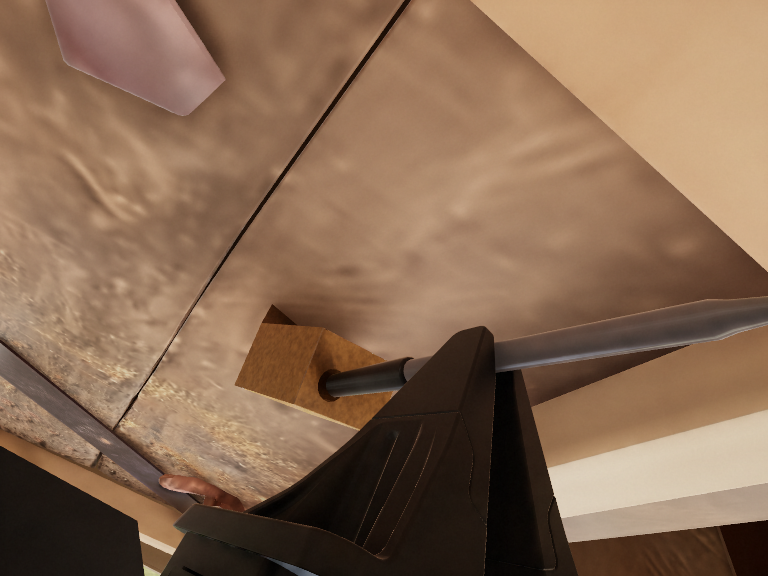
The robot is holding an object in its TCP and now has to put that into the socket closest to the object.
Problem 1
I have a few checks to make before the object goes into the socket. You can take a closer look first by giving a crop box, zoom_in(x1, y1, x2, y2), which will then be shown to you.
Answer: zoom_in(290, 320, 390, 420)
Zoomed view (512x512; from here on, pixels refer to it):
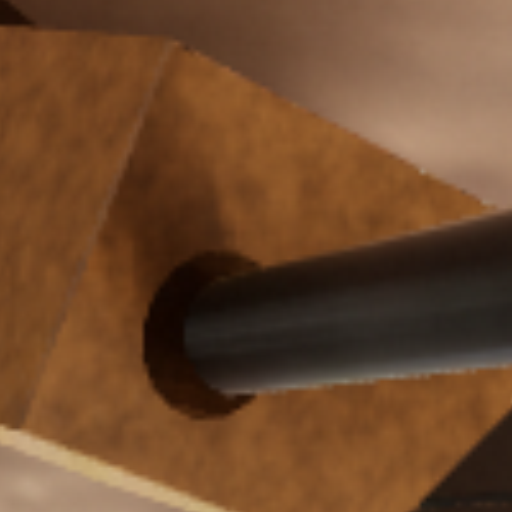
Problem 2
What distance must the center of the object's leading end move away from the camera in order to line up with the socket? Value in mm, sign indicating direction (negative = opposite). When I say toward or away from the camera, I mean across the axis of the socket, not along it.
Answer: 0.4
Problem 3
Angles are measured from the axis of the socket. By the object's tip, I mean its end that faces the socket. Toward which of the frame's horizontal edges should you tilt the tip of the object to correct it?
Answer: Toward the top edge
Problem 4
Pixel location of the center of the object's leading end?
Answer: (222, 337)
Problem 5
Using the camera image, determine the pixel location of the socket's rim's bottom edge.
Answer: (193, 419)
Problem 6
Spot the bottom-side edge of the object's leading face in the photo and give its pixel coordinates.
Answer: (214, 396)
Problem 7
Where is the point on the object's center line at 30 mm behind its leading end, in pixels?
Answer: (485, 292)
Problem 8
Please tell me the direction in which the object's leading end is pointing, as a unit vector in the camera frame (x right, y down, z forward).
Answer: [-0.63, 0.24, 0.74]
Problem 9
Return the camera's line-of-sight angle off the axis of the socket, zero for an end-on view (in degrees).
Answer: 35°
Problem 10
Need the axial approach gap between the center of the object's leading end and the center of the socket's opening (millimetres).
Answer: 1.6 mm
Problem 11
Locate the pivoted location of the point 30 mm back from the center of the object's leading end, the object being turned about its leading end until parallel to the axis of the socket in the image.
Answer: (488, 400)
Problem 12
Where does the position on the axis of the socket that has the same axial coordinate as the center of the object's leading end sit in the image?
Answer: (227, 337)
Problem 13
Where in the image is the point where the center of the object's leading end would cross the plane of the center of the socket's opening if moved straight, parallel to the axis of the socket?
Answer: (209, 334)
